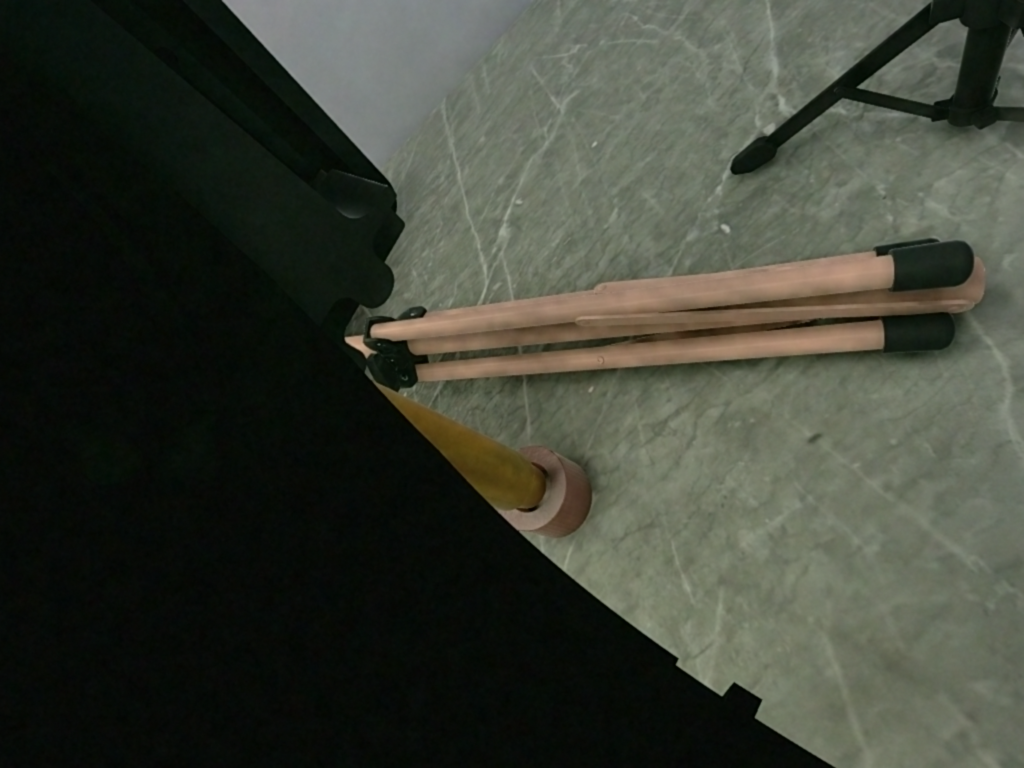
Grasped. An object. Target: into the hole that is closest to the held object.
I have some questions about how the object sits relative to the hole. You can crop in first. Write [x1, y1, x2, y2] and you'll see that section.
[380, 380, 570, 570]
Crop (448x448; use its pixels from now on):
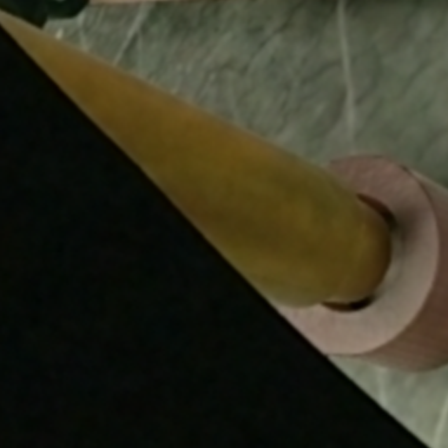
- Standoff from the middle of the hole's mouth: 2.5 mm
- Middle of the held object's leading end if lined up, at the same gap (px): (344, 249)

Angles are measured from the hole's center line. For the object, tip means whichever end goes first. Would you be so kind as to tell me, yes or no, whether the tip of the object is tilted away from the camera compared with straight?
Yes

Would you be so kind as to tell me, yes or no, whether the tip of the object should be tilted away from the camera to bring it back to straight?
No
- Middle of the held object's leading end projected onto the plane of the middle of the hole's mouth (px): (355, 254)
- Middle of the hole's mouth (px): (349, 251)
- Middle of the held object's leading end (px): (349, 252)

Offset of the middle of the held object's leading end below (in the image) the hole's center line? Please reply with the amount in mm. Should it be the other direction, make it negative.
0.1

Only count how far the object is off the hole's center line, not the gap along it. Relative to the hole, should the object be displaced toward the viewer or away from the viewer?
Away from the viewer

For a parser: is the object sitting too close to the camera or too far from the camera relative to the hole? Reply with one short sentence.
It is too close to the camera.
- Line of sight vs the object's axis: 31°
